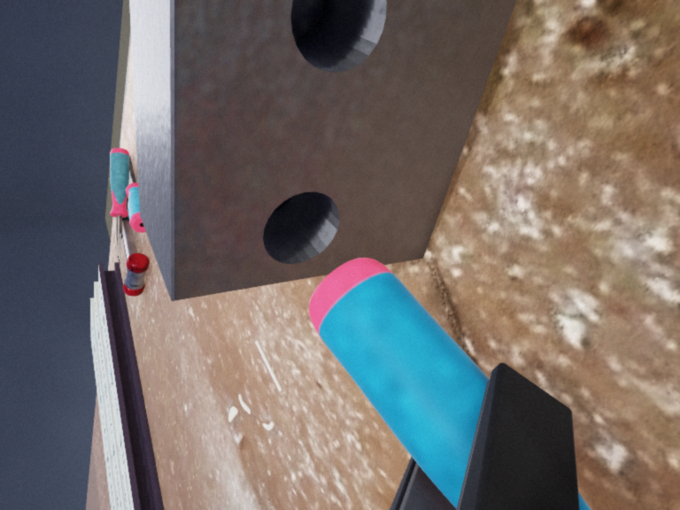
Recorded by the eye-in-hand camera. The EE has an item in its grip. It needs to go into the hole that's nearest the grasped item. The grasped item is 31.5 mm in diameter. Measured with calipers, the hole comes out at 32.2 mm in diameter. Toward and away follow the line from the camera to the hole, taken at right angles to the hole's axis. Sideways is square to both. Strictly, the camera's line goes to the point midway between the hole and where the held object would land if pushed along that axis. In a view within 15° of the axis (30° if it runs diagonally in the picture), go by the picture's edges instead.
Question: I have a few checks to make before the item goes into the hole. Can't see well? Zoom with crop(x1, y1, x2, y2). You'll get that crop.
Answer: crop(100, 150, 430, 480)
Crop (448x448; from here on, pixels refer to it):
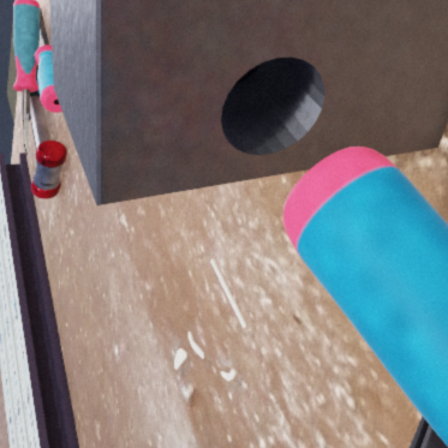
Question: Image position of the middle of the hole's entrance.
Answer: [274, 108]
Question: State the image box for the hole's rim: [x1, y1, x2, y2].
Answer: [221, 57, 324, 155]
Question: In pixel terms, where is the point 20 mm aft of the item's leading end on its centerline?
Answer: [375, 242]
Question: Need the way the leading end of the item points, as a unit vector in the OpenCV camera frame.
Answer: [-0.58, -0.67, 0.46]
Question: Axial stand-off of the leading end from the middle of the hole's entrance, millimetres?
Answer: 32 mm
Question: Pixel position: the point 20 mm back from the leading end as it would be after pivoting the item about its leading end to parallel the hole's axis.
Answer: [367, 236]
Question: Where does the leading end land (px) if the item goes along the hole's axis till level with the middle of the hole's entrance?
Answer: [270, 114]
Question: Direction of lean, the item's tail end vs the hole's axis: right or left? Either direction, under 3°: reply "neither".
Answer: neither
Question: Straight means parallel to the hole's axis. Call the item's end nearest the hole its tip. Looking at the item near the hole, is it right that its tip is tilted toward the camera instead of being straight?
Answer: Yes
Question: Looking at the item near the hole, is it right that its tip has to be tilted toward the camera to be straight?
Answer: No
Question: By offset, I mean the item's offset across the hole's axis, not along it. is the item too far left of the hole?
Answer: yes
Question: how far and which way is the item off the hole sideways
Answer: 2 mm left
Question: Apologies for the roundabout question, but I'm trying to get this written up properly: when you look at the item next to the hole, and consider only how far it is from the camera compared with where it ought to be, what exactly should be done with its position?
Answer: Move it closer to the camera
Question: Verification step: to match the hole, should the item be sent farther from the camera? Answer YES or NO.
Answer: NO
